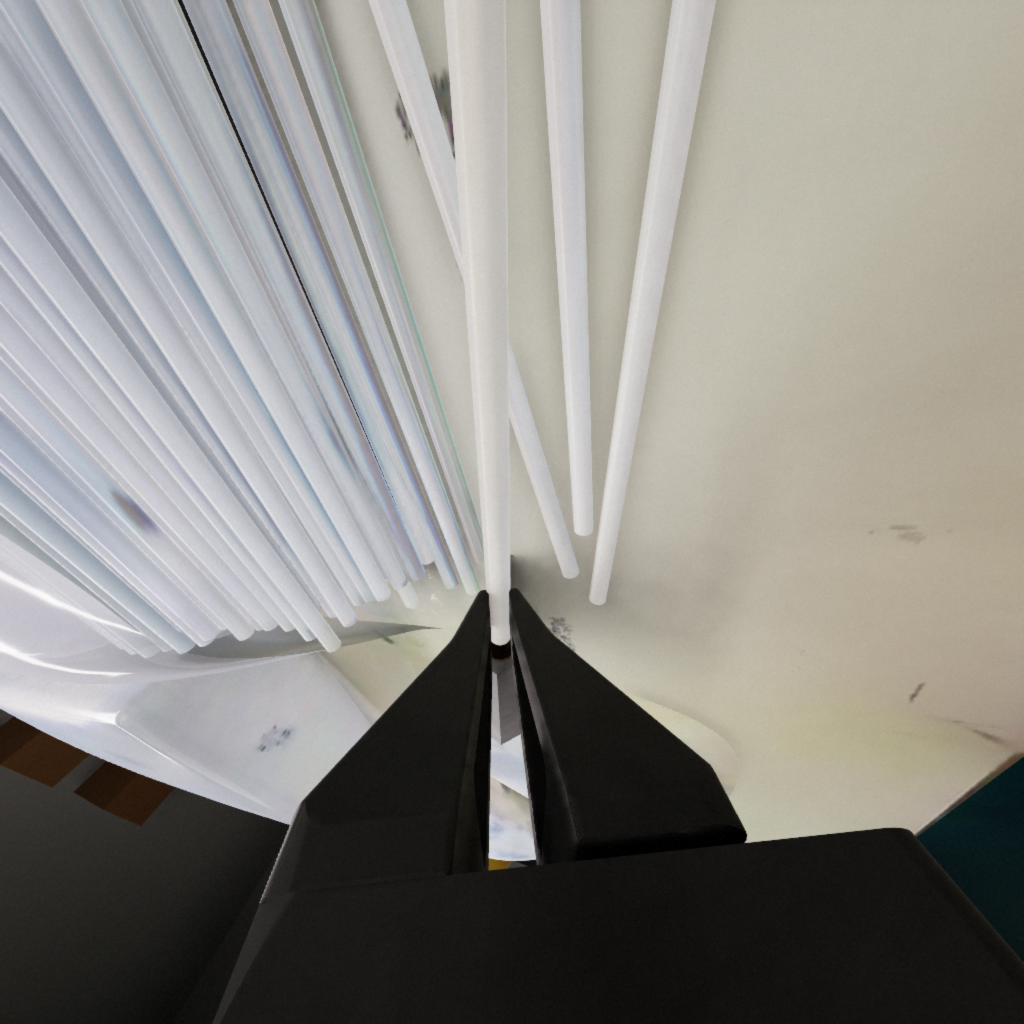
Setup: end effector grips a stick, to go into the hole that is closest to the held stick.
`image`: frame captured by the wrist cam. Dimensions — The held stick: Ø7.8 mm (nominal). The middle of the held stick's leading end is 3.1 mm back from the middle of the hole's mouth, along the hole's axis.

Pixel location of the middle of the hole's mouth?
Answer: (500, 645)
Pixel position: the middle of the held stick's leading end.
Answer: (500, 636)
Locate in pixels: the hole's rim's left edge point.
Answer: (484, 646)
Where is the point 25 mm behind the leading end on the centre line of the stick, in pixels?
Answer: (498, 592)
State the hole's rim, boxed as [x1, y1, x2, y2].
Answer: [484, 631, 515, 659]
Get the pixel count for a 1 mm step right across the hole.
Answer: 2.7
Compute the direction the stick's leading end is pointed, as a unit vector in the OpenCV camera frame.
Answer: [0.00, 0.80, 0.60]
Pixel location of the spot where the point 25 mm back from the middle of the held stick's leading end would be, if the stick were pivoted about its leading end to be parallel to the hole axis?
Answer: (498, 591)
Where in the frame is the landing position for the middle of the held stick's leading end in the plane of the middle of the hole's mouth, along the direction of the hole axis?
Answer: (500, 641)
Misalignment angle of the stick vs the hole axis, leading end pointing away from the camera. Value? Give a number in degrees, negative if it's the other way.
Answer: +1
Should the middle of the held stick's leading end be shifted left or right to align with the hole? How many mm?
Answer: 0.2 mm left
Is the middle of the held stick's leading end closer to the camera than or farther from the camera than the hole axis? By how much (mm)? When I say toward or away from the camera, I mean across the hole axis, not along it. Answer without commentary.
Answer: 1.6 mm farther
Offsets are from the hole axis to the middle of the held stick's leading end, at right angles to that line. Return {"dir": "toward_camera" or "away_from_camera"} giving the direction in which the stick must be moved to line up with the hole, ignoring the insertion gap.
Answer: {"dir": "toward_camera"}
